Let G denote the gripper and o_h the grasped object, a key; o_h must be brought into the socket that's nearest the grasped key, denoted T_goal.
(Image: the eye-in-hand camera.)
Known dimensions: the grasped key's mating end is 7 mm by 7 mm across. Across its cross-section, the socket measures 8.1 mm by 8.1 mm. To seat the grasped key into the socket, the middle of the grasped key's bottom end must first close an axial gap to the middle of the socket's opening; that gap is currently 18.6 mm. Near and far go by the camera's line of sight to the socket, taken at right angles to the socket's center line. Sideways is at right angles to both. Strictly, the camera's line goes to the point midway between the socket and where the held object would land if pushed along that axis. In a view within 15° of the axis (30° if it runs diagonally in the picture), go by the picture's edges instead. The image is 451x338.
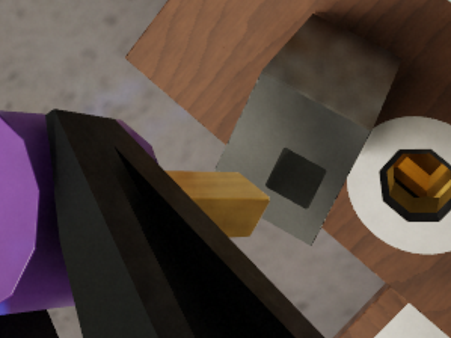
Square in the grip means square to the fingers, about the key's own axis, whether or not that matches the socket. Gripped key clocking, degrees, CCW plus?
+30°
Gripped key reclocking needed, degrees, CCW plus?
-30°
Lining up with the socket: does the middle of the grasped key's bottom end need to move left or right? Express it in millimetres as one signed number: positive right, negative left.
3
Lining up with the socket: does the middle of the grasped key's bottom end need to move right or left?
Right
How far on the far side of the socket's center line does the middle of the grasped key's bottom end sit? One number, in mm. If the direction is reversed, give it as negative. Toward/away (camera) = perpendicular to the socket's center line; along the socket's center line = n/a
-1
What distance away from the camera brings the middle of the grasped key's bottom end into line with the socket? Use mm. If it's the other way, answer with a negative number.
1
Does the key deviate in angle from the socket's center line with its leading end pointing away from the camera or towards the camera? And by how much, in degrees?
Away, 6°
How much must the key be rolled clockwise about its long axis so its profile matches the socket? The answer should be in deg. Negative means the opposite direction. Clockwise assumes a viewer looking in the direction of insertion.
1
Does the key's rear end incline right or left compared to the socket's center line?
Left
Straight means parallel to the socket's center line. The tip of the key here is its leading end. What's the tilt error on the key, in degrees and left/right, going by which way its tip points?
27° right
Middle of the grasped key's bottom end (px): [254, 203]
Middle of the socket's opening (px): [295, 178]
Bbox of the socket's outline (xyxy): [264, 146, 327, 210]
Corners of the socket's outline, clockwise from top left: [283, 146], [327, 170], [307, 210], [264, 186]
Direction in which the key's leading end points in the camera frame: [0.64, 0.18, 0.74]
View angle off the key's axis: 34°
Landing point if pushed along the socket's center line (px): [280, 162]
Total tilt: 27°
